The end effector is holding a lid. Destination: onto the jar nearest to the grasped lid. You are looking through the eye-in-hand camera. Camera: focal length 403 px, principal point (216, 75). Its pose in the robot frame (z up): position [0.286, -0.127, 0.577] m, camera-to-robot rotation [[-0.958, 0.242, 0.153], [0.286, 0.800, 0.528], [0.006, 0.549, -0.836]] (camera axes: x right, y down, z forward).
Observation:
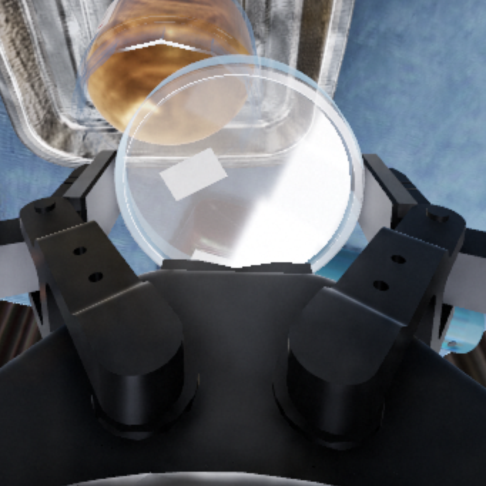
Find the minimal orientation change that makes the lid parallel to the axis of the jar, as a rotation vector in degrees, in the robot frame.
[-21, 2, 0]
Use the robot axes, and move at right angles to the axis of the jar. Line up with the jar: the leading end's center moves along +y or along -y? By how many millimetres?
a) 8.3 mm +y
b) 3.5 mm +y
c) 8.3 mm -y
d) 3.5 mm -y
c
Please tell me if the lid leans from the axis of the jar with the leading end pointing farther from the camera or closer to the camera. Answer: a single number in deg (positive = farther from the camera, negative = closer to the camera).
21
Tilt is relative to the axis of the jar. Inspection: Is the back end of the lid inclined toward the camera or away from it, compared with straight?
The back end is inclined 21° toward the camera.
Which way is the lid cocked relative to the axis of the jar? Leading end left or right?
Right
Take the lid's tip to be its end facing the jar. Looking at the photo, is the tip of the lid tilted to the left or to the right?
To the right.
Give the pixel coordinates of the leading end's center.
(237, 167)
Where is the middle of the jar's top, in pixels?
(167, 120)
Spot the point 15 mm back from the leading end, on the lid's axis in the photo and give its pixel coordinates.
(237, 187)
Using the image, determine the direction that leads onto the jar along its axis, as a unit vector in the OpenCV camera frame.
[-0.01, -0.55, 0.84]
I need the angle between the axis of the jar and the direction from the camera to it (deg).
40°
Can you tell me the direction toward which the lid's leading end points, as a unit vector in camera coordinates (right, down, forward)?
[0.06, -0.21, 0.97]
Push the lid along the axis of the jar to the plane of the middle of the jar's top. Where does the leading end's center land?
(234, 120)
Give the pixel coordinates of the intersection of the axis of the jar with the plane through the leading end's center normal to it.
(159, 167)
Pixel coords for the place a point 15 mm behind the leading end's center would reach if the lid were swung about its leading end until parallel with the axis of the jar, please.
(239, 200)
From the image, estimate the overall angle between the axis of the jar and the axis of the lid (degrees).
21°
